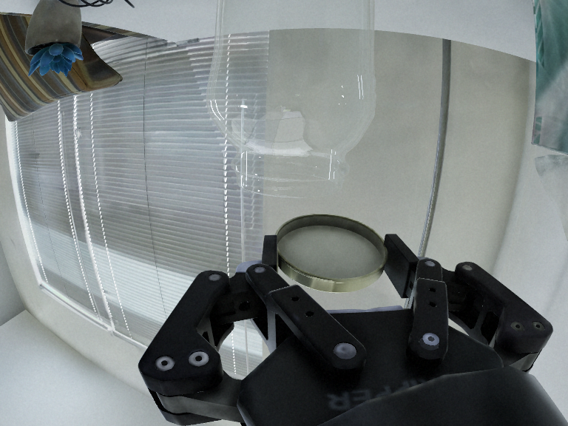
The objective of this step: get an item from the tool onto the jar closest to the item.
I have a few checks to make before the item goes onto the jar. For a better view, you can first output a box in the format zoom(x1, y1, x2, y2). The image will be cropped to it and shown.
zoom(160, 70, 490, 400)
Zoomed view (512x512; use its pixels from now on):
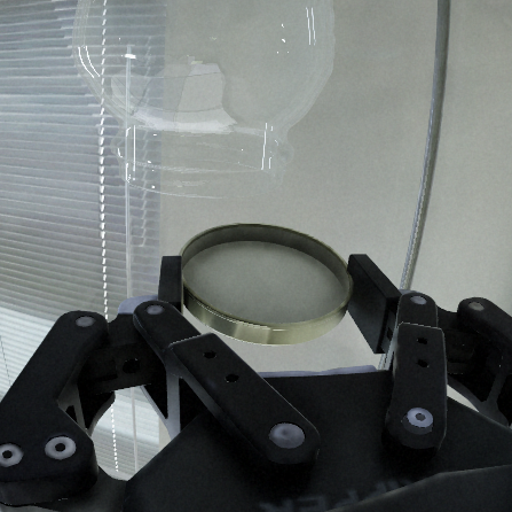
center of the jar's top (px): (201, 175)
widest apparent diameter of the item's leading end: 179 px
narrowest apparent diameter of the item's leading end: 101 px
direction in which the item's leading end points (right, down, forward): [0.05, -0.88, -0.48]
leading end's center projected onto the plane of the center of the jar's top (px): (275, 182)

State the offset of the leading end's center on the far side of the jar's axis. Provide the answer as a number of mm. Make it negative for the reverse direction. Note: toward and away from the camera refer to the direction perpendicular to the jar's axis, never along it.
-2

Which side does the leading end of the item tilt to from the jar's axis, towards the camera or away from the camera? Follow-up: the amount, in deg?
towards, 9 degrees

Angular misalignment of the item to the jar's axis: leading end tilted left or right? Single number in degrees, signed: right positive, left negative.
2

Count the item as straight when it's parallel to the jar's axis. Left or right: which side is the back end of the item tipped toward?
Left

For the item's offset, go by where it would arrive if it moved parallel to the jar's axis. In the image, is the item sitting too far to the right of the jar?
Yes

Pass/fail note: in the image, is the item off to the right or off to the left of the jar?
Off to the right

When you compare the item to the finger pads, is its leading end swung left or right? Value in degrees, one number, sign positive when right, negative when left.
3
